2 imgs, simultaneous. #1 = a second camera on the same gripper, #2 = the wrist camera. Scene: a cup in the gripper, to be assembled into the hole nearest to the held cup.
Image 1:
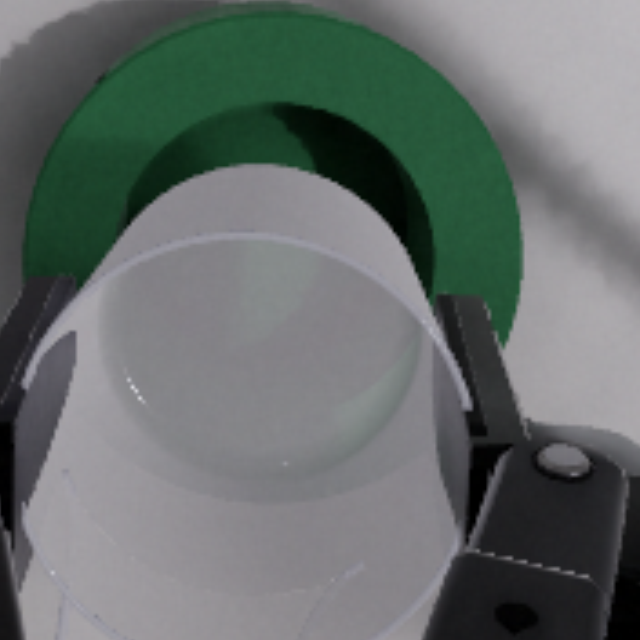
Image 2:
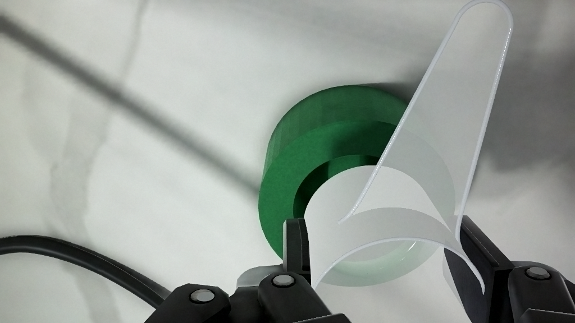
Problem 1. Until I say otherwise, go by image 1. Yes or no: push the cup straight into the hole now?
No. Tilt the cup's back end 4° right, pivoting on its leading end. Shift the cup 3 mm right and 5 mm up in the image. Then guide it straight in.
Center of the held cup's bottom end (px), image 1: (260, 319)
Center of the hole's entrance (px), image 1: (274, 262)
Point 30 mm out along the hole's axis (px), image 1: (285, 318)
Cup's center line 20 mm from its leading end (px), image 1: (254, 368)
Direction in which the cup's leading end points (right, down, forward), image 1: [0.03, -0.12, 0.99]
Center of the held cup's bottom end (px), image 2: (366, 219)
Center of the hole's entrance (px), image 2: (355, 211)
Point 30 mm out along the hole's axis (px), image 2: (362, 260)
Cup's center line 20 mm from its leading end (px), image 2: (376, 252)
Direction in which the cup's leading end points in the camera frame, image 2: [-0.03, -0.42, 0.91]
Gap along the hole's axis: 13 mm
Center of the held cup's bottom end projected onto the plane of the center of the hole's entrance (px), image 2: (362, 199)
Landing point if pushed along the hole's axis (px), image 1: (257, 294)

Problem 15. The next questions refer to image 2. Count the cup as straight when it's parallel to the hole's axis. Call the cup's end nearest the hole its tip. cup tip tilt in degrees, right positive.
-4

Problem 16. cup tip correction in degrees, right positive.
4
